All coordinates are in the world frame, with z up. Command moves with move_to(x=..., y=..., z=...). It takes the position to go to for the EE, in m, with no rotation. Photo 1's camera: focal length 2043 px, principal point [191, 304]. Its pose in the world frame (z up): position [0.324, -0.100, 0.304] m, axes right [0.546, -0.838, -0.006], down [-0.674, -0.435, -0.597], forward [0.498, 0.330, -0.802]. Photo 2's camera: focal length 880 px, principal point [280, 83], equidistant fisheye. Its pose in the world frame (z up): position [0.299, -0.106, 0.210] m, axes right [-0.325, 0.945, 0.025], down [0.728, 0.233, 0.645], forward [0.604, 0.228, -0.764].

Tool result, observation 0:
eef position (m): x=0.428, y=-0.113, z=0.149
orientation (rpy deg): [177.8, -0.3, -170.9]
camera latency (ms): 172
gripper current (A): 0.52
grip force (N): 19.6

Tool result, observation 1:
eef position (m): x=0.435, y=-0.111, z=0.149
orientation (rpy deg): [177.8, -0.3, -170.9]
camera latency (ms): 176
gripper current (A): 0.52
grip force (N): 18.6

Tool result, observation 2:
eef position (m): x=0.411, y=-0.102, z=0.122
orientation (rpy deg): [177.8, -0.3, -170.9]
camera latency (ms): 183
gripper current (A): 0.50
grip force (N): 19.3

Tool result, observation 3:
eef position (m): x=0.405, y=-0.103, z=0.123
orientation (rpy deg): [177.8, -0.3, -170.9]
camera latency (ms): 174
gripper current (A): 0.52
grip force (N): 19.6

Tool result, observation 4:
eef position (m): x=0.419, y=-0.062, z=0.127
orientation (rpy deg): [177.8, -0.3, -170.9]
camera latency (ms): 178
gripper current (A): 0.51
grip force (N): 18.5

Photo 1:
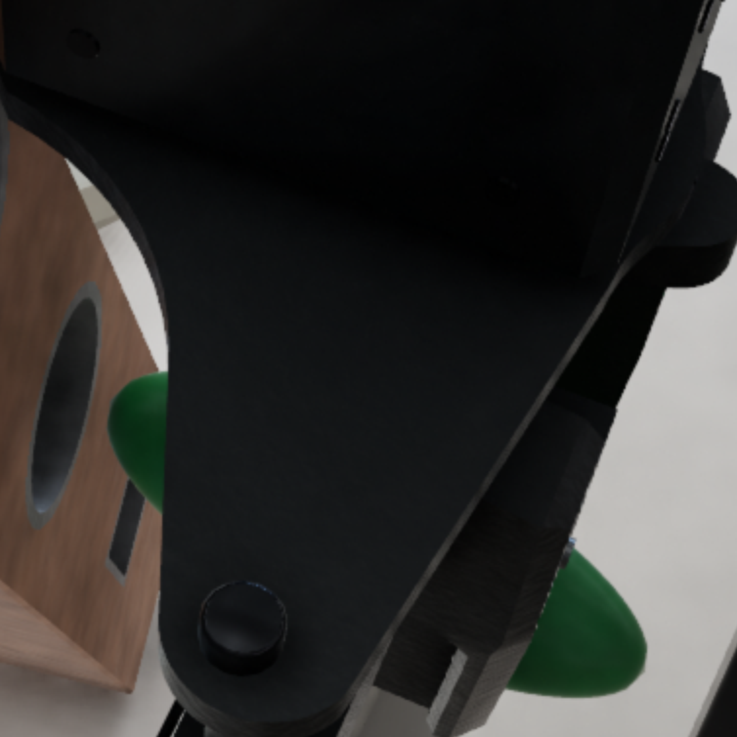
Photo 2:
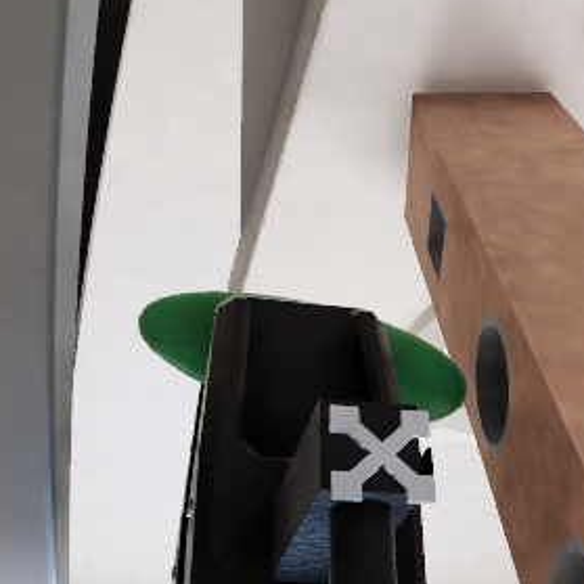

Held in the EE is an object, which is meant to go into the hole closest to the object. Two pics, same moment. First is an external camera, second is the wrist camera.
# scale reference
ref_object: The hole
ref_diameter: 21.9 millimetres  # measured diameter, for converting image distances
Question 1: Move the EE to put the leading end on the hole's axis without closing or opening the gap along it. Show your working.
Now at x=0.419, y=-0.062, z=0.127
Move by x=-0.001, y=0.000, z=-0.001
x: 0.419 - 0.001 = 0.418
y: -0.062 + 0.000 = -0.062
z: 0.127 - 0.001 = 0.126
=> move_to(x=0.418, y=-0.062, z=0.126)
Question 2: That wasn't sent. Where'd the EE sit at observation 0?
x=0.428, y=-0.113, z=0.149
